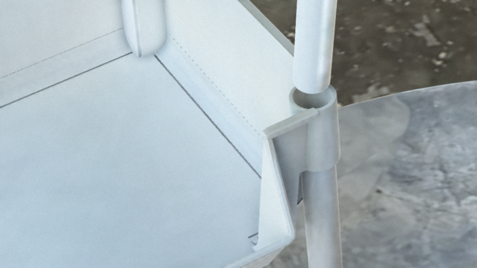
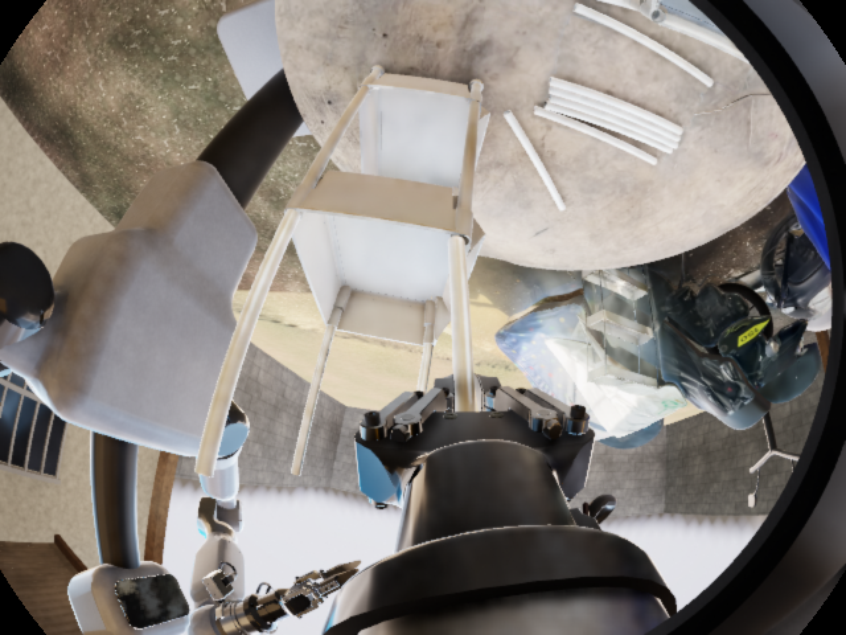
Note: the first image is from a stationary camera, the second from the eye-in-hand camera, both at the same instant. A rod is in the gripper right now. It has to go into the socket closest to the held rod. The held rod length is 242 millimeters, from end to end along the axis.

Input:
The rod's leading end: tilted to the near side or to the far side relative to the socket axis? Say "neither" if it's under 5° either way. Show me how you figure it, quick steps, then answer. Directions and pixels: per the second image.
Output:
If it were straight, the rod would be seen about 51° from end-on
It's seen about 50° from end-on
Its rear end leans 51 - 50 = 1° to the near side, so its leading end points to the far side
Answer: neither
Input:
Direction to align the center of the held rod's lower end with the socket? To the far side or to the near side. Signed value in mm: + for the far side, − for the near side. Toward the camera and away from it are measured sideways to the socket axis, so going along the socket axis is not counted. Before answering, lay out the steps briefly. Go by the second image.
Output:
The second image: leading end at (456, 241), socket at (460, 240)
The first image: leading end at (311, 80), socket at (312, 95)
Let g be the gap along the axis, d the offset away from the second image's camera, and s the offset to the right in the second image
s ≈ -3.8 mm
In the second image it looks 1.1 mm out along the axis: 0.77 g + 0.64 d + 0.01 s = 1.1
In the first image it looks 5.7 mm out along the axis: 0.75 g - 0.37 d - 0.54 s = 5.7
Solving: g = 3.6 mm, d = -2.6 mm
Answer: 2.6
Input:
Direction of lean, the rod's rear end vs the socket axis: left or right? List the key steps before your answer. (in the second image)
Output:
Leading end at (456, 241)
50 mm back along its center line: (459, 291)
If it were straight, that would be at (449, 291)
The difference has a component of 9.7 px right
At about 1.3 px/mm, that's 9.7 / 1.3 = 7.5 mm
Its rear end leans asin(7.5 / 50) = 9° that way, so its leading end points left
Answer: right
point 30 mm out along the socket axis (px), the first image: (307, 33)
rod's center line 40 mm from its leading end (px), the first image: (316, 4)
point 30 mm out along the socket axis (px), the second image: (457, 268)
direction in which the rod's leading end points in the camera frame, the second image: [0.00, -0.89, 0.46]
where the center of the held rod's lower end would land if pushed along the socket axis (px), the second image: (456, 238)
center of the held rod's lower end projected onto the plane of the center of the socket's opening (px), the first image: (311, 87)
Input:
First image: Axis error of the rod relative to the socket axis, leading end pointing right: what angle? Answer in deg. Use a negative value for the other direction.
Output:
-6
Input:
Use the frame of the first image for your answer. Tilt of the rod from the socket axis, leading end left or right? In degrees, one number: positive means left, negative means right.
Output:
6
